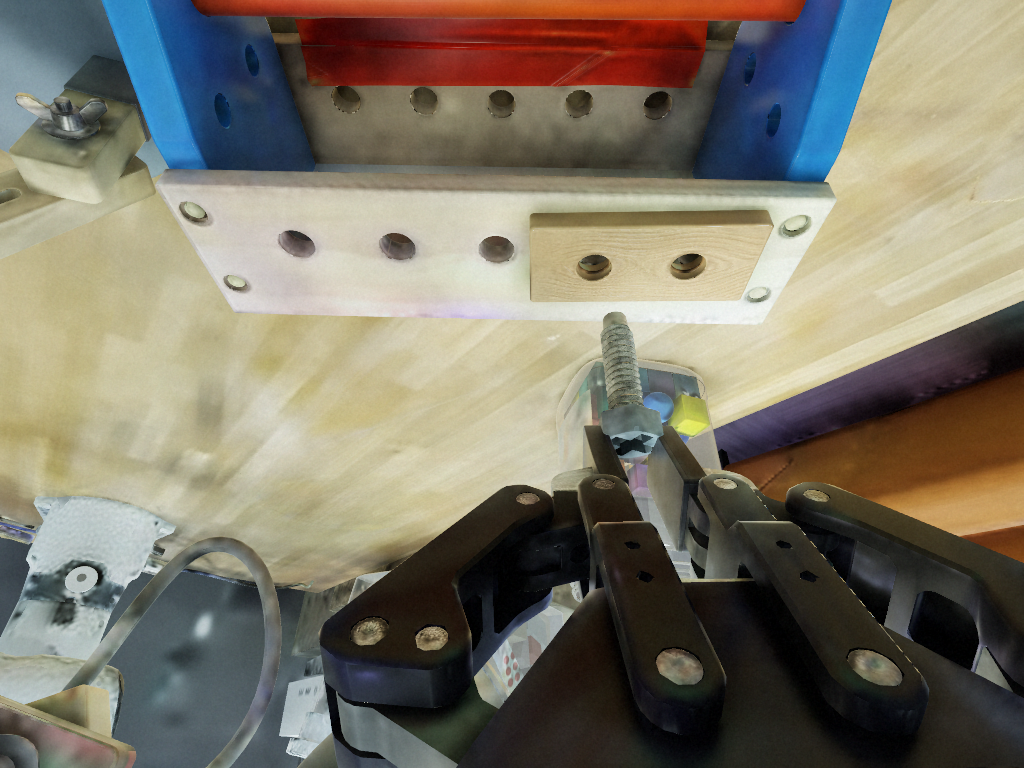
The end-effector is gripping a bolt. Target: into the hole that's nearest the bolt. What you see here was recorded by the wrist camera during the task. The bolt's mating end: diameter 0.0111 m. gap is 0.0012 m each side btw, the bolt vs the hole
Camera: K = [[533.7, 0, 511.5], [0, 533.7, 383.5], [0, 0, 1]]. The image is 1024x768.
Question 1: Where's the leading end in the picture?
(614, 318)

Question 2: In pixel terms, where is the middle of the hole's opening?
(593, 268)

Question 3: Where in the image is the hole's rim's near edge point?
(592, 255)

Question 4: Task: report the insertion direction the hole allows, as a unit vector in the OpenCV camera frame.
[0.02, -0.83, 0.56]

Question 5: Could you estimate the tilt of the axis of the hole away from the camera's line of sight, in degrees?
44.1

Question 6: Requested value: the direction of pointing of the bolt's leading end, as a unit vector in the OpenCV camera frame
[0.00, -0.84, 0.55]

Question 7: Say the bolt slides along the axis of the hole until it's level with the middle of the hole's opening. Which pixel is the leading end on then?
(608, 263)

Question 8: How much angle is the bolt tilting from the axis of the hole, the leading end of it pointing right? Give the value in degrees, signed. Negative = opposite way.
-0.9

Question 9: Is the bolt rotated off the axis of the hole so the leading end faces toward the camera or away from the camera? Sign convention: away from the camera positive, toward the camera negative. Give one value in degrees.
-1.1

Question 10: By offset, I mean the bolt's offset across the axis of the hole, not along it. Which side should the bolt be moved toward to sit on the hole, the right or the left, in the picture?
left

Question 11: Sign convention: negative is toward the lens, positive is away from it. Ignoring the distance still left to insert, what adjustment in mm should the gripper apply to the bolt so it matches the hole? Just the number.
1.4

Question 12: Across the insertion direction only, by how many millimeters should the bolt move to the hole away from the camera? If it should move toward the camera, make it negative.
+1.4 mm

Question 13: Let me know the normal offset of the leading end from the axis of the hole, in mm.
5.8
